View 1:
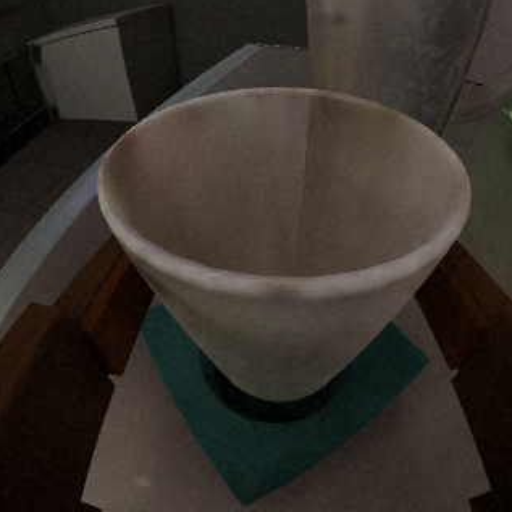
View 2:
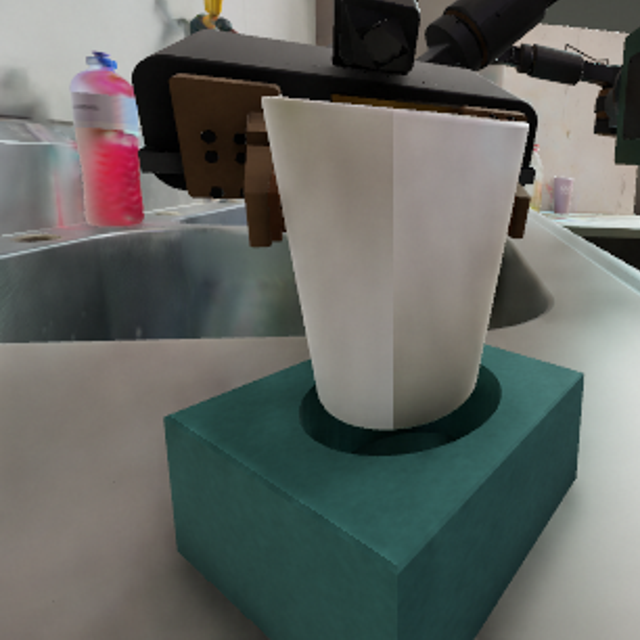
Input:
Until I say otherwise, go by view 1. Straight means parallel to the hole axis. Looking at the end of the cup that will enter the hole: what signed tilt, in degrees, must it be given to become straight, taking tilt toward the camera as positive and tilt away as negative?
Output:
-6.2°
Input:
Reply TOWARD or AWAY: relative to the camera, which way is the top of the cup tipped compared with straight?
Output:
AWAY
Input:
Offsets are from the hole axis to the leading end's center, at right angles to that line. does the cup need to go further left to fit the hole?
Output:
yes
